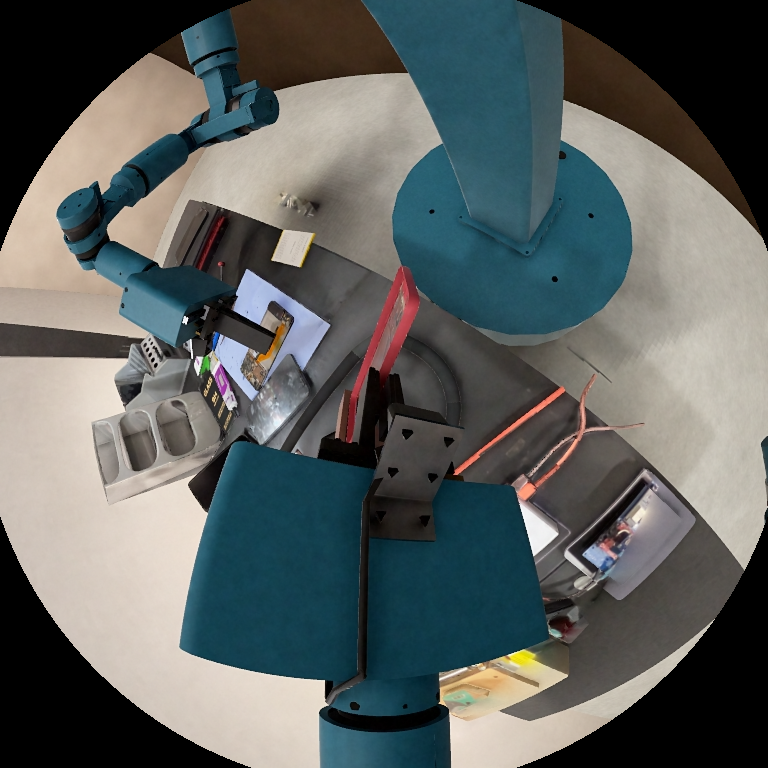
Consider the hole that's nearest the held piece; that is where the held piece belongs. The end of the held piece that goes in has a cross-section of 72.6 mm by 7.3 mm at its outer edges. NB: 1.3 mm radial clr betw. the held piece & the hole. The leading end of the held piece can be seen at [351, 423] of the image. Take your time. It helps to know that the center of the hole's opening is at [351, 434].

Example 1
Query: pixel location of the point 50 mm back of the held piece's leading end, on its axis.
[365, 387]
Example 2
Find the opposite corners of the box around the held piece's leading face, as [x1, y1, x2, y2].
[345, 400, 356, 451]
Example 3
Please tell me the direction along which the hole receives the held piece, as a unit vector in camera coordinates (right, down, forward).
[-0.31, 0.71, 0.63]
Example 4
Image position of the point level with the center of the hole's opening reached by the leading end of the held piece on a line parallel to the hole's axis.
[348, 430]
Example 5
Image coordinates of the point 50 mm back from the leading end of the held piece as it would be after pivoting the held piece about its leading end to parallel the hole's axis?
[365, 387]
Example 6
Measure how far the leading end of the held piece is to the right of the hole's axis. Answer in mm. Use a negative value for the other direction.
-3.7
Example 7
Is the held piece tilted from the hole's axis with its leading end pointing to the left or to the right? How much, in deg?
left, 1°
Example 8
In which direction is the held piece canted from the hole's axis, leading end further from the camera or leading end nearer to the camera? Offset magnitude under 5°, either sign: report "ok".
ok
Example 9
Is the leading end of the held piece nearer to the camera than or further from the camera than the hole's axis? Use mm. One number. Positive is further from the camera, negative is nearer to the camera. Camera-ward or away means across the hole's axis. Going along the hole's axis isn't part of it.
4.2
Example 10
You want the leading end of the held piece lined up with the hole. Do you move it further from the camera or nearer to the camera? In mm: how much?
nearer, 4.2 mm
